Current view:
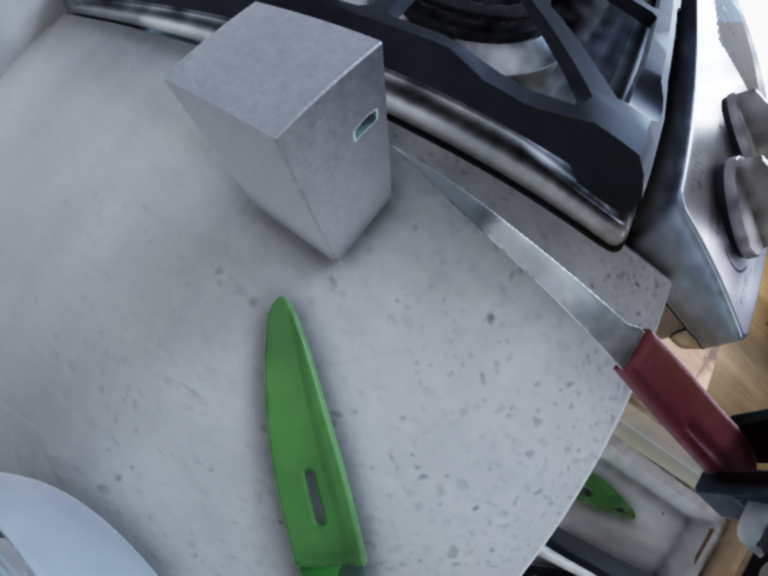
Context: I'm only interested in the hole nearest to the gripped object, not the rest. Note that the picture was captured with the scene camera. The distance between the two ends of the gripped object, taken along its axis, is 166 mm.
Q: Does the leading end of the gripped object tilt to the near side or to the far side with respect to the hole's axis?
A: near side

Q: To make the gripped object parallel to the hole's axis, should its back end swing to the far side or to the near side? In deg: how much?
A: 3.4° to the near side

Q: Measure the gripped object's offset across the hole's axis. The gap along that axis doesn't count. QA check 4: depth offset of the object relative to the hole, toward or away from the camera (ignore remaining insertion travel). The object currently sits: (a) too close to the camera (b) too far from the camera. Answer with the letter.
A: a

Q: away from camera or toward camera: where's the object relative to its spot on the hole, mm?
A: toward camera, 7.4 mm

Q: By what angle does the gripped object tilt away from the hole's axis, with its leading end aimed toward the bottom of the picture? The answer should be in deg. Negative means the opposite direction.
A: -6.0

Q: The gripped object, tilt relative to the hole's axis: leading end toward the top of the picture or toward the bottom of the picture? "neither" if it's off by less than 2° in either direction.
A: up
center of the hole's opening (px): (365, 123)
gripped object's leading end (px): (391, 145)
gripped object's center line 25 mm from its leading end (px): (475, 209)
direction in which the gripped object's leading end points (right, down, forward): [-0.76, -0.64, 0.09]
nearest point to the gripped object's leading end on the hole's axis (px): (404, 144)
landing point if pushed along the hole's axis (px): (351, 123)
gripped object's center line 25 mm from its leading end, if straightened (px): (481, 199)
